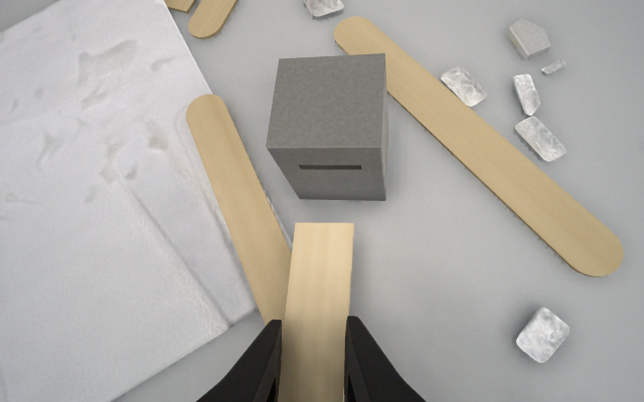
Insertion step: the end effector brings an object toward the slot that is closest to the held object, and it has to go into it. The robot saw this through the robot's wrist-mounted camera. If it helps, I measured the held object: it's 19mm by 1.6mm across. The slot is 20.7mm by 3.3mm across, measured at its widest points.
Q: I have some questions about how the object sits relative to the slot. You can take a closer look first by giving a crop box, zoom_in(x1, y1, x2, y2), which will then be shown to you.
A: zoom_in(170, 62, 510, 402)
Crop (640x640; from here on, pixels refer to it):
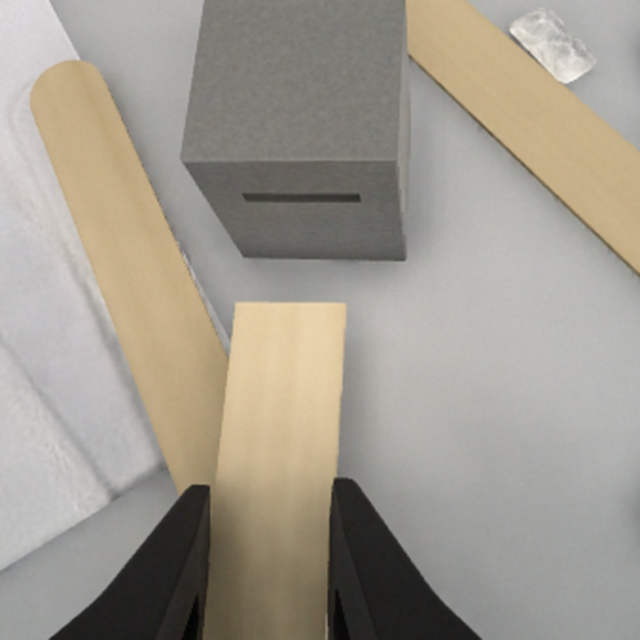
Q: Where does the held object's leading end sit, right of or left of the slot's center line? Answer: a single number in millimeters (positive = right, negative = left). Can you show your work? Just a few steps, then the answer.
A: Leading end at (290, 303), slot at (301, 198)
Gap along the axis ≈ 18.9 mm
Pushed straight in, it lands at (299, 201)
Its miss has a component of 1.4 px left
Scale that way ≈ 5.66 px/mm
Offset = 1.4 / 5.66 = 0.2 mm
Final answer: -0.2
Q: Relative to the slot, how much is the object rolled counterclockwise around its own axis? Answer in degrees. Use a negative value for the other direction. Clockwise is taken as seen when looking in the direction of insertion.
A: 4
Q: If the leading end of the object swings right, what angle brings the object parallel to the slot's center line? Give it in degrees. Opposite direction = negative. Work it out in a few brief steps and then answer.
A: Leading end at (290, 303)
30 mm back along its center line: (274, 488)
If it were straight, that would be at (274, 488)
The difference has a component of 0.7 px right
At about 6.44 px/mm, that's 0.7 / 6.44 = 0.1 mm
Its rear end leans asin(0.1 / 30) = 0° that way
Final answer: 0
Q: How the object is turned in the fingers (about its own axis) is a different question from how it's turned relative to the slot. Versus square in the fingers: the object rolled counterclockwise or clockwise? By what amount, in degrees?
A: Counterclockwise, 15°
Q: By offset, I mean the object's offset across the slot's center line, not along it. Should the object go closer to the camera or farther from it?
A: Closer
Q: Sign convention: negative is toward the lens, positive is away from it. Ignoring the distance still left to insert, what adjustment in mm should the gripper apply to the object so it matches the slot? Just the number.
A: -1.7
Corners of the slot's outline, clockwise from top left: (242, 193), (359, 194), (361, 202), (246, 201)
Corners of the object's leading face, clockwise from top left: (235, 302), (345, 302), (346, 305), (238, 304)
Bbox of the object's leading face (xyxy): [235, 302, 346, 305]
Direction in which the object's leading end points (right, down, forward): [0.08, -0.94, 0.34]
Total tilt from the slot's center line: 0°
